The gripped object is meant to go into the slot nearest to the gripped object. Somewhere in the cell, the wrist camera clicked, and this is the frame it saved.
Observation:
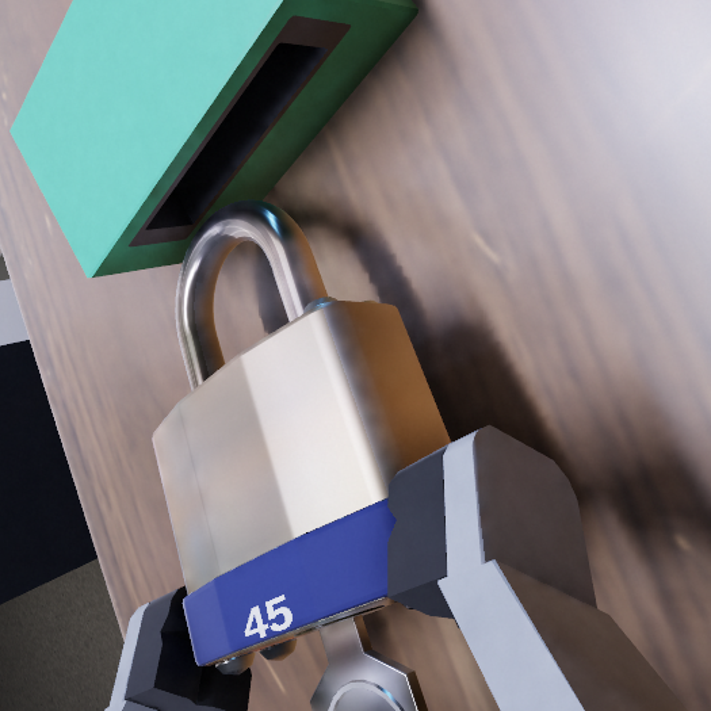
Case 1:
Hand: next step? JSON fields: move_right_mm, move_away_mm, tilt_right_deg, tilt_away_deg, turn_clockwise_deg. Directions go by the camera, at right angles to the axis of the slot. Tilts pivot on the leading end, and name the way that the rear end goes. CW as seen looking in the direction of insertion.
{"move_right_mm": 8.8, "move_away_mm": -15.1, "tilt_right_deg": 12, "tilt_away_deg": 8, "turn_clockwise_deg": -1}
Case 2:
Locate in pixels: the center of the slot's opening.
[230, 145]
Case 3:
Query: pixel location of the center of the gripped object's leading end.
[216, 217]
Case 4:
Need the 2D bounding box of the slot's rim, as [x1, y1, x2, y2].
[144, 42, 329, 230]
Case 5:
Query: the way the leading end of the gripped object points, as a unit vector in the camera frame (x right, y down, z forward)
[-0.29, -0.86, 0.43]
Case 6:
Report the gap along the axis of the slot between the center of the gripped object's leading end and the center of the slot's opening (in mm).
3
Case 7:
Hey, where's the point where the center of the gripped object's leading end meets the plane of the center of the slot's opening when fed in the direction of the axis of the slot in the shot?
[208, 205]
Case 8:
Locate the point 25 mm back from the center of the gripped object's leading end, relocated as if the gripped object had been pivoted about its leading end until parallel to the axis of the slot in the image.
[284, 328]
